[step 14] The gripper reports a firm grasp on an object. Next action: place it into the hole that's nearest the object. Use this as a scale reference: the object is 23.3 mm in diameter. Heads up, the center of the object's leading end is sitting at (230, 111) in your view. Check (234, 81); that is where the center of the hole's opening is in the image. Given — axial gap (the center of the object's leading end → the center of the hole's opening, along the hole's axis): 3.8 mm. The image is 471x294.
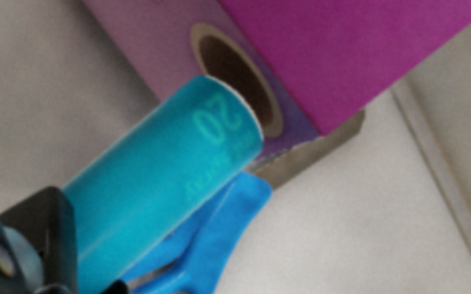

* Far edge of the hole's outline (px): (221, 93)
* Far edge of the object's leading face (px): (215, 122)
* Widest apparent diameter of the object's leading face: 95 px
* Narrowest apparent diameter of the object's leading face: 40 px
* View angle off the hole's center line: 71°
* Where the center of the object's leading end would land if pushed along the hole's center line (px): (243, 101)
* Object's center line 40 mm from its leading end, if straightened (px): (93, 218)
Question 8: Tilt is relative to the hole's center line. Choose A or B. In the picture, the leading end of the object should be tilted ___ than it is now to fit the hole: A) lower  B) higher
A
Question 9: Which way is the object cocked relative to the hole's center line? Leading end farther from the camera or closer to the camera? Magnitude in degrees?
Farther, 7°
